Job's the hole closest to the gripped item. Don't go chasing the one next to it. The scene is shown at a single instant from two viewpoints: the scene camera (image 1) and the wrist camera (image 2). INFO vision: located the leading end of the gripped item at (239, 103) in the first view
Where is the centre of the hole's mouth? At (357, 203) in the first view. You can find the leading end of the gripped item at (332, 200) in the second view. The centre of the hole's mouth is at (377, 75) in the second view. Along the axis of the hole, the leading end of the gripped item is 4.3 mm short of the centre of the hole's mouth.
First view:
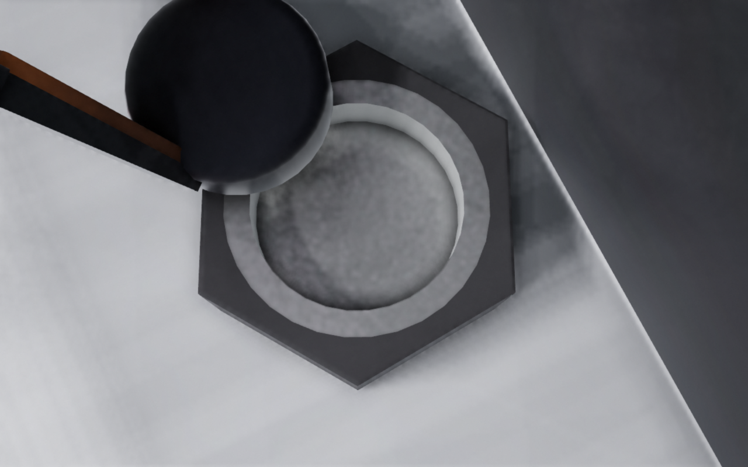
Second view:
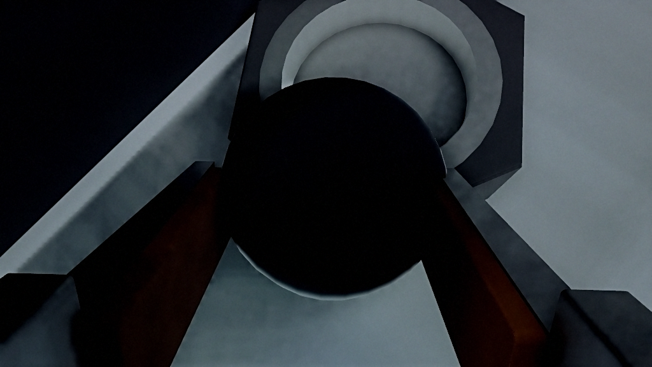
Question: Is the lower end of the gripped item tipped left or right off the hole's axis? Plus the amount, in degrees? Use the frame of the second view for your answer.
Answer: 6° left
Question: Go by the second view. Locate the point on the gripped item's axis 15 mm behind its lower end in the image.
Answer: (333, 181)
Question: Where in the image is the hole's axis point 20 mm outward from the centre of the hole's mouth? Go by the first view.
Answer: (356, 179)
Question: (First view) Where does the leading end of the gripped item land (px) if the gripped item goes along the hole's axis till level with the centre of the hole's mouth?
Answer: (242, 110)
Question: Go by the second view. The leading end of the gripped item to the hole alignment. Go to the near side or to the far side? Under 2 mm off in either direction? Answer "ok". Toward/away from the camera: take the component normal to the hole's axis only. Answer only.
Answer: far side
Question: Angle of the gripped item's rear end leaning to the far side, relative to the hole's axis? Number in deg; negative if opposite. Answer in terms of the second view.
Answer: 0
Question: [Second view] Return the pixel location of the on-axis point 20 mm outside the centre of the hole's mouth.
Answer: (378, 25)
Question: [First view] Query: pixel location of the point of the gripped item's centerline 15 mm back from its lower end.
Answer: (227, 83)
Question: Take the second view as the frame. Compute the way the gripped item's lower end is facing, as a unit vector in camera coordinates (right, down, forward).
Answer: [0.00, 0.29, 0.96]
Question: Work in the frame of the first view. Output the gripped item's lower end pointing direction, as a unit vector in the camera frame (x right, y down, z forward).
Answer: [0.01, 0.12, 0.99]
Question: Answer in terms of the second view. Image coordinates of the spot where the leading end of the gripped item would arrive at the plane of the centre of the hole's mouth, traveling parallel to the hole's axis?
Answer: (334, 205)
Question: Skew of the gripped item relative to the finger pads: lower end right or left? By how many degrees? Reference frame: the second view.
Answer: 0°
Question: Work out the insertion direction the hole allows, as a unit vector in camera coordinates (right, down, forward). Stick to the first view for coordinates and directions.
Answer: [-0.02, 0.22, 0.98]
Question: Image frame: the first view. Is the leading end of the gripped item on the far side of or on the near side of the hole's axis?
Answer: far side
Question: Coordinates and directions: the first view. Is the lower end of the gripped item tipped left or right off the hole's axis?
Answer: right
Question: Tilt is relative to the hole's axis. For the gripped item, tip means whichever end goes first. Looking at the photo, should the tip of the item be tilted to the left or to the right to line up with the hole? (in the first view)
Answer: To the left.
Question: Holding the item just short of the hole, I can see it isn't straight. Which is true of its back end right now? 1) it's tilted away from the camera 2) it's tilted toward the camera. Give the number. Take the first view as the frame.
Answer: 2
